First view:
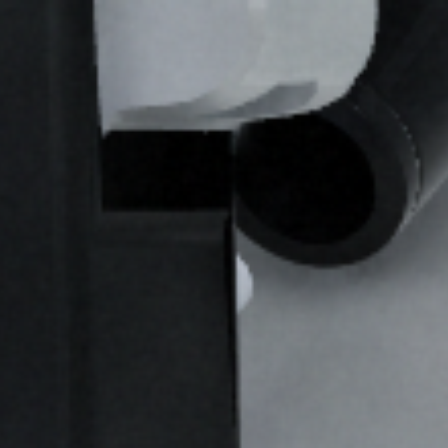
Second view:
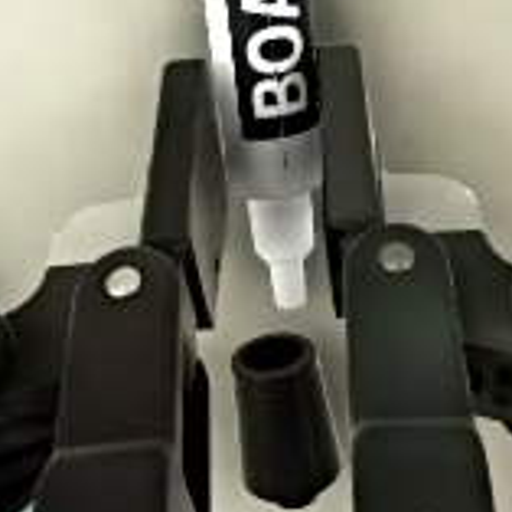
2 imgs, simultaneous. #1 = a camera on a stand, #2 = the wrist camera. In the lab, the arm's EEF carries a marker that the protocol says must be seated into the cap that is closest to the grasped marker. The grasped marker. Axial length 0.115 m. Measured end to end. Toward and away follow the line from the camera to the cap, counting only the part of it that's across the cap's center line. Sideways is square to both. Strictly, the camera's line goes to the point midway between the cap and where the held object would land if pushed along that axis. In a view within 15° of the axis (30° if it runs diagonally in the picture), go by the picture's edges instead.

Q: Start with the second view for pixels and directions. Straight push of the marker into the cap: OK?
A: Not yet. Tilt the marker's rear end 2.7 deg left and 5.1 deg away from the camera, pivoting on its leading end. Shift the marker 4.6 mm left and 3.1 mm towards the camera. Then push it straight in.
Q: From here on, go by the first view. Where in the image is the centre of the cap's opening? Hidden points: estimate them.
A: (302, 176)
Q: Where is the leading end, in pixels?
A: (225, 271)
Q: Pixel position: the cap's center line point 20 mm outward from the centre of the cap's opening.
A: (195, 324)
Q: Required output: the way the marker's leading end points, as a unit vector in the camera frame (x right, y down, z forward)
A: [0.40, -0.48, 0.78]
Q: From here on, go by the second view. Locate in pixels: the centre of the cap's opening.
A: (272, 354)
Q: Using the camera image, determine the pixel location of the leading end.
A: (291, 305)
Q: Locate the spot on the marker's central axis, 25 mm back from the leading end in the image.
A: (276, 176)
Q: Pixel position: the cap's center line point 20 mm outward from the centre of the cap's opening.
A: (254, 248)
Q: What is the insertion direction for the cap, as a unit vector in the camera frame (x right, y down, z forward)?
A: [0.15, 0.97, 0.20]
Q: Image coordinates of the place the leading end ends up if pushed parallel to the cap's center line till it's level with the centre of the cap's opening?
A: (296, 340)
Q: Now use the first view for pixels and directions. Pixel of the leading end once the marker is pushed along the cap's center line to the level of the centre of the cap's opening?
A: (260, 222)
